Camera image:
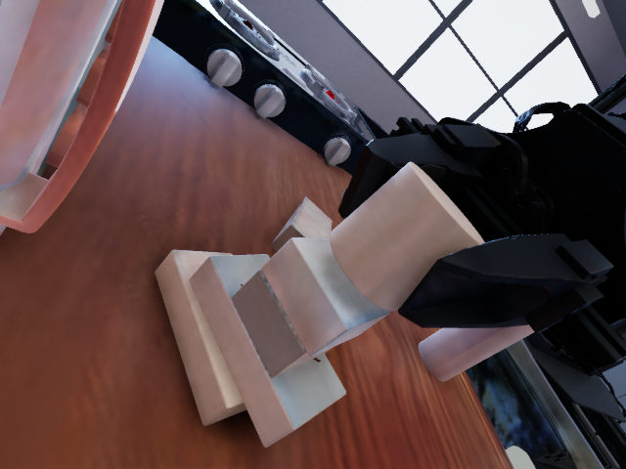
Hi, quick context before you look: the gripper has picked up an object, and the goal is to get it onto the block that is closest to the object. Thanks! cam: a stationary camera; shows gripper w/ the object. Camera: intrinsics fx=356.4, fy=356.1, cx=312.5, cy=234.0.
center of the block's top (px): (344, 276)
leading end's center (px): (364, 268)
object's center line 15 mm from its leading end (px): (404, 237)
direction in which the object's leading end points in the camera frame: [-0.68, 0.62, 0.39]
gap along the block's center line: 7.3 mm
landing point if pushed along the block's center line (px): (347, 282)
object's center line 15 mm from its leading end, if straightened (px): (403, 236)

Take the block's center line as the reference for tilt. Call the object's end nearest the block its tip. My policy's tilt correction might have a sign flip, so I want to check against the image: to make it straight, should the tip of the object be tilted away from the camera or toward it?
The tip should be tilted away from the camera.

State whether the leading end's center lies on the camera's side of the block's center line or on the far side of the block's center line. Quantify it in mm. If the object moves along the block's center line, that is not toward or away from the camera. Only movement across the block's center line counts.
0.7 mm to the camera's side

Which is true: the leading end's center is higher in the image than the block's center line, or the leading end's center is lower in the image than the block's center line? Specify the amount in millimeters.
1.9 mm lower

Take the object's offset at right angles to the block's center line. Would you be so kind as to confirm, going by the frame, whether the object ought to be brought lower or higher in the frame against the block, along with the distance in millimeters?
Higher, 1.9 mm
